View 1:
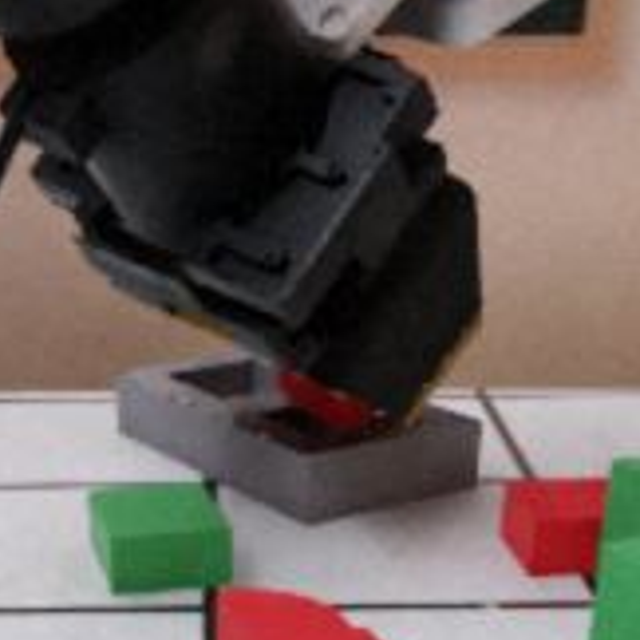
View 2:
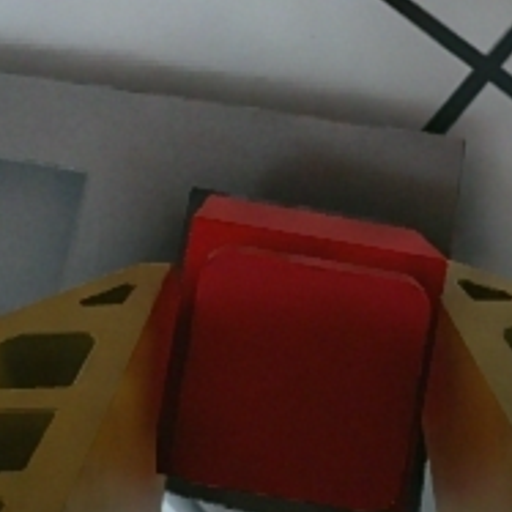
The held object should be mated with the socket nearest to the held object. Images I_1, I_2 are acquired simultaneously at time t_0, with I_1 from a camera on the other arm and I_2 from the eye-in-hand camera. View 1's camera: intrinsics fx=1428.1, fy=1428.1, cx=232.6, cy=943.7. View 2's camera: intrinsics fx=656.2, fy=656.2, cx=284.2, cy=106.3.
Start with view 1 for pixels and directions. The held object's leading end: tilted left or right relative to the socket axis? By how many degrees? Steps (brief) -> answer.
Leading end at [351, 392]
10 mm back along its center line: [351, 360]
If it were straight, that would be at [353, 357]
The difference has a component of 2.0 px left
At about 3.43 px/mm, that's 2.0 / 3.43 = 0.6 mm
Its back end leans asin(0.6 / 10) = 3° that way, so its leading end points right
So: 3° right
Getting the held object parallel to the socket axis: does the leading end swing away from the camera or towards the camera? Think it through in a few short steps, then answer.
If it were straight, the held object would be seen about 76° from end-on
It's seen about 60° from end-on
Its back end leans 76 - 60 = 16° towards the camera, so its leading end points away from the camera
So: Towards
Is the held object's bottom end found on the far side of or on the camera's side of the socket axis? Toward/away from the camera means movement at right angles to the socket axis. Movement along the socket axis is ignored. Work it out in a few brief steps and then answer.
Leading end at [351, 392], socket at [339, 417]
Gap along the axis ≈ 7.9 mm
Pushed straight in, it lands at [350, 419]
Its miss has a component of 2.1 px towards the camera
Scale that way ≈ 0.92 px/mm
Offset = 2.1 / 0.92 = 2.3 mm
So: Camera's side
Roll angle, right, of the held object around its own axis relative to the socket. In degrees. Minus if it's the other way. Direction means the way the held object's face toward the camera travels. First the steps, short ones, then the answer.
Across its leading end, its midline runs from [307, 411] to [394, 374]
Matched to the socket, that would run from [308, 411] to [394, 373]
So it's rolled about 1° left
So: -1
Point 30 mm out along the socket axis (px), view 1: [342, 310]
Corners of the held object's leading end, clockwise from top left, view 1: [278, 389], [363, 353], [426, 395], [339, 433]
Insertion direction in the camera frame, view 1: [0.01, 0.82, 0.58]
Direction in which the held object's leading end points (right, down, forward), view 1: [0.08, 0.63, 0.77]
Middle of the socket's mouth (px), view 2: [275, 316]
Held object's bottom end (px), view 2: [295, 316]
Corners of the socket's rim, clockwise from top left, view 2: [191, 186], [405, 222], [371, 464], [144, 411]
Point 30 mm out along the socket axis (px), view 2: [238, 335]
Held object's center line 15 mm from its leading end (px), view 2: [298, 353]
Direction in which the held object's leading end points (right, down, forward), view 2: [-0.01, 0.00, 1.00]
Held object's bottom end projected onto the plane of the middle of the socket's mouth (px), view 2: [300, 312]
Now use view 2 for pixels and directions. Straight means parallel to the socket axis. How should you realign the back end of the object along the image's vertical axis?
Tilt it up
